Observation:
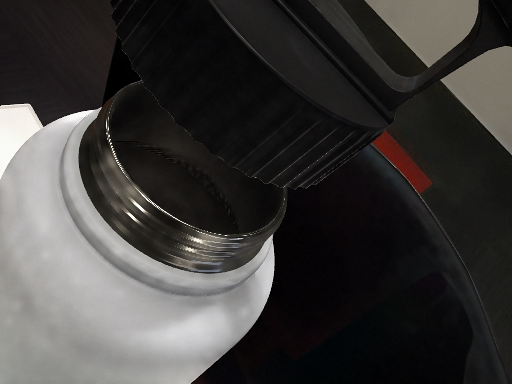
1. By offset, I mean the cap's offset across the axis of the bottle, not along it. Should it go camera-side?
No.
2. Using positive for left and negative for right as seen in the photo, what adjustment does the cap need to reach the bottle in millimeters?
-5.9 mm
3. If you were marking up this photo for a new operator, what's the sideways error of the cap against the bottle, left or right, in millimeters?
Left, 5.9 mm
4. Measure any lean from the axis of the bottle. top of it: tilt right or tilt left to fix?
left
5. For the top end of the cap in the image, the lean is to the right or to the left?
right
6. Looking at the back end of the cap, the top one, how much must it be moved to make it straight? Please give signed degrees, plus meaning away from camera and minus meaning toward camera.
-5.1°
